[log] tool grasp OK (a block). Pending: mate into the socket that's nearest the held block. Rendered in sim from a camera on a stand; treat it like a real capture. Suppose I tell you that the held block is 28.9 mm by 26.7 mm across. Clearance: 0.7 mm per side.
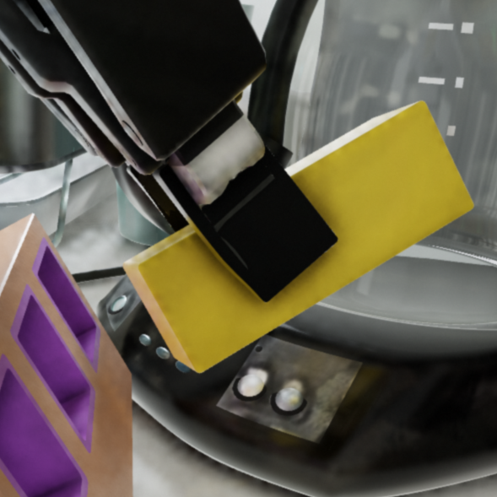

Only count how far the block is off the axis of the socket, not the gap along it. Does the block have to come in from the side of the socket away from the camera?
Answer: Yes
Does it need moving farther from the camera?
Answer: No.
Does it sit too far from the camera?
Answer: Yes.
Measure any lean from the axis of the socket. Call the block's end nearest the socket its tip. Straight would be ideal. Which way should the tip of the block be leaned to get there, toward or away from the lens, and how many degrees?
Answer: Away from the lens, 15°
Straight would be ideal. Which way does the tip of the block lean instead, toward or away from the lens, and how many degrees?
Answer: Toward the lens, 15°
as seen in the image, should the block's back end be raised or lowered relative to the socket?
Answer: it should be lowered.
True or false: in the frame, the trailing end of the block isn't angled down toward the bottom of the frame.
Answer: True
